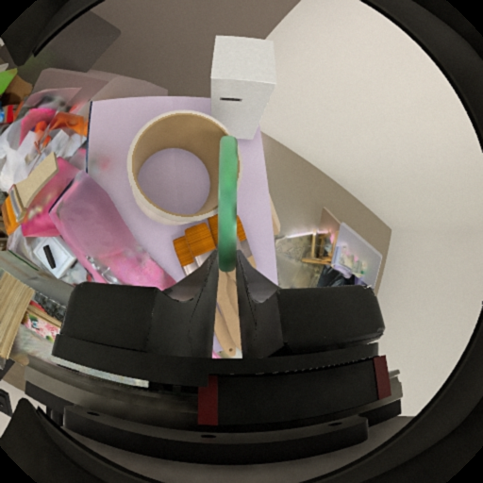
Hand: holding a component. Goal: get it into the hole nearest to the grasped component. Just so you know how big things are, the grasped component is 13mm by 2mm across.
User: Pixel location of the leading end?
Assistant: (228,136)
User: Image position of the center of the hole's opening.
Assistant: (230,99)
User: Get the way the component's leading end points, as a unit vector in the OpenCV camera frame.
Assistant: [0.01, -1.00, -0.06]
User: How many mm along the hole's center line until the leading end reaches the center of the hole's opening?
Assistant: 34.3 mm
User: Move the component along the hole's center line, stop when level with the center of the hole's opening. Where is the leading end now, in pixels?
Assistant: (230,99)
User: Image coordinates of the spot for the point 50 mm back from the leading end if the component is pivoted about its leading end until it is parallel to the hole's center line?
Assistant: (226,201)
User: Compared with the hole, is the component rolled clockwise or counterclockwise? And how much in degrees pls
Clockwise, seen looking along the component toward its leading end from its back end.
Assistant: clockwise, 4°
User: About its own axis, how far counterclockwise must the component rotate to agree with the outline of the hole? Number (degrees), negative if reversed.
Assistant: 4
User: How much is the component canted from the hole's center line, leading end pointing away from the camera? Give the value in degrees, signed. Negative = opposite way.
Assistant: -2
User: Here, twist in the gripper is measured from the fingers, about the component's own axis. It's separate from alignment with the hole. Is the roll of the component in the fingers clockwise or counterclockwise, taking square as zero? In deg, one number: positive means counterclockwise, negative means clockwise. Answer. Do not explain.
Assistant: -9
